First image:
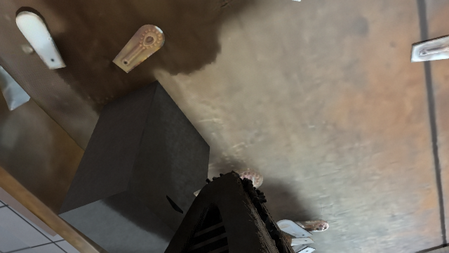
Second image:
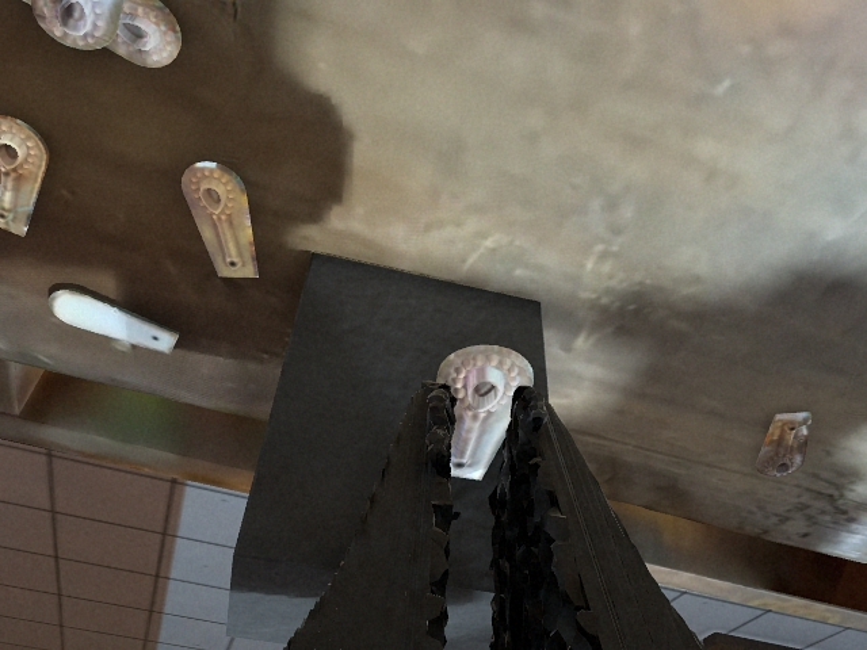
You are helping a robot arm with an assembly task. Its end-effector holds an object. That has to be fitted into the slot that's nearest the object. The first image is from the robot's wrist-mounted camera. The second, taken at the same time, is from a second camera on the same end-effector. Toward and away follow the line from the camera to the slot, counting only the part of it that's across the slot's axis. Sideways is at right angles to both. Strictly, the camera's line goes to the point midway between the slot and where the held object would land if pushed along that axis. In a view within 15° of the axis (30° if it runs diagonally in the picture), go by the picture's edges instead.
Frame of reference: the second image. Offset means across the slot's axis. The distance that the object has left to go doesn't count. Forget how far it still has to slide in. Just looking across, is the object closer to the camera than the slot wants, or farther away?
farther away

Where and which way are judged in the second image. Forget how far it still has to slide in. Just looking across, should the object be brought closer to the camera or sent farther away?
closer

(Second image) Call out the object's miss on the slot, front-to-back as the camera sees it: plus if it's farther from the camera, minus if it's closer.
+2 mm

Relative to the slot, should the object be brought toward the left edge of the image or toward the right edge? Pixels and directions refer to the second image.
It should be brought toward the left edge.

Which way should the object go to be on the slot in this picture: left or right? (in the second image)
left

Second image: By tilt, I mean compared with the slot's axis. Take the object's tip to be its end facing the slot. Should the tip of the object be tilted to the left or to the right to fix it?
The tip should be tilted to the left.

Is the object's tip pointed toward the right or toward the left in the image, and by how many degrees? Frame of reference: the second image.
Toward the right, 4°

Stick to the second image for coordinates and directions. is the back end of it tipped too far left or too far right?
left
